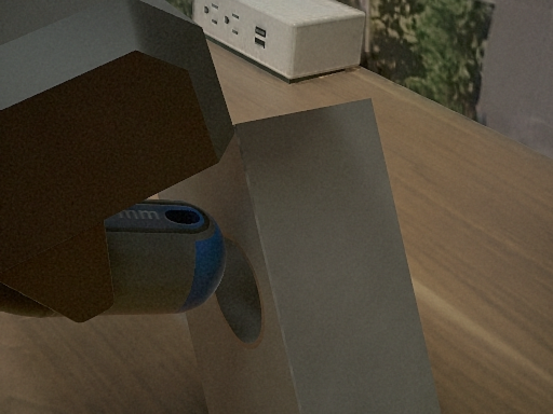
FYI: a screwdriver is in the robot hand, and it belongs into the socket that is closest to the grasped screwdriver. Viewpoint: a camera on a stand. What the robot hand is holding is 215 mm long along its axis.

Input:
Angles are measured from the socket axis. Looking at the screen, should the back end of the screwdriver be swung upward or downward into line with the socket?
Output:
downward

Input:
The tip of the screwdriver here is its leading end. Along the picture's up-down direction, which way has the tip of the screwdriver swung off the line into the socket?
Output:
Downward

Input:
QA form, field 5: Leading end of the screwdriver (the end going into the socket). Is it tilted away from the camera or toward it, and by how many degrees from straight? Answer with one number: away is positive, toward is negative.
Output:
9°

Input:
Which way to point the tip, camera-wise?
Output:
Toward the camera.

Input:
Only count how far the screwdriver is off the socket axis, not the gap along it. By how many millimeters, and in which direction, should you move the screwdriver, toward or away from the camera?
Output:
5 mm away from the camera
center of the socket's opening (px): (235, 290)
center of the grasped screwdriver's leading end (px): (216, 257)
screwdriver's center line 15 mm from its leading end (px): (172, 256)
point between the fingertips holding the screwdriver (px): (70, 273)
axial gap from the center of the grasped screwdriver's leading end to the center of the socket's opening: 5 mm
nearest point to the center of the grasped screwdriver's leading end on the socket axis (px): (220, 295)
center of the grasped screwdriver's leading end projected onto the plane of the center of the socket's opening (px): (231, 253)
